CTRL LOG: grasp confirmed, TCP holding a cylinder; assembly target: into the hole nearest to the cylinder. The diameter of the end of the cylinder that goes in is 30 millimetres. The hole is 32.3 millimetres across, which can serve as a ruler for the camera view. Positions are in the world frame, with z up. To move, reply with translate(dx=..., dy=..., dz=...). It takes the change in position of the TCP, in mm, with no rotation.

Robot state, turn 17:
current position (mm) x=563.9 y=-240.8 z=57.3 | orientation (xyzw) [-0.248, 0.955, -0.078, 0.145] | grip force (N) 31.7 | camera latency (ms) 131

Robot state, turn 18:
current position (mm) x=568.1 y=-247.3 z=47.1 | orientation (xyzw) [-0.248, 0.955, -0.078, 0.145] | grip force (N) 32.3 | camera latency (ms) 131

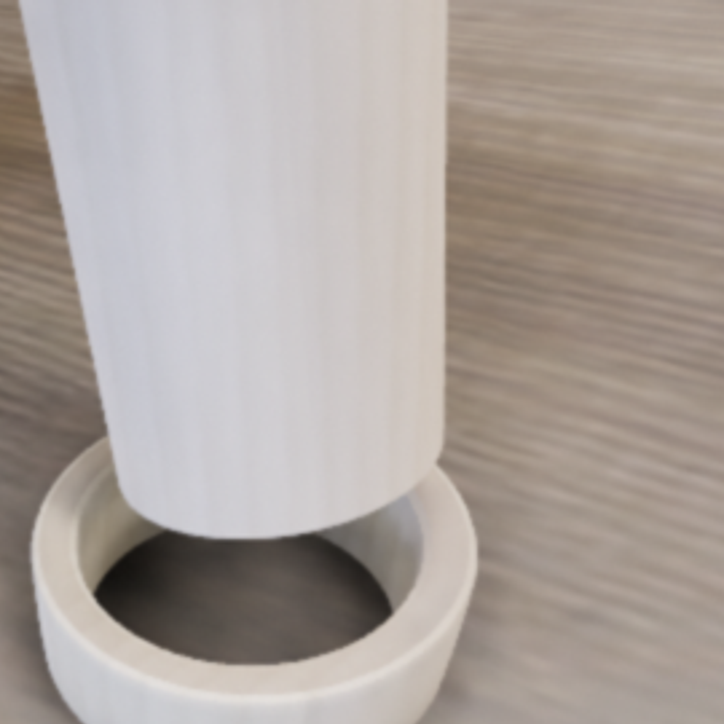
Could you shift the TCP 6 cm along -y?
translate(dx=0.0, dy=-60.0, dz=0.0)

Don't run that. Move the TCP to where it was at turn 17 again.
translate(dx=-4.2, dy=6.5, dz=10.2)
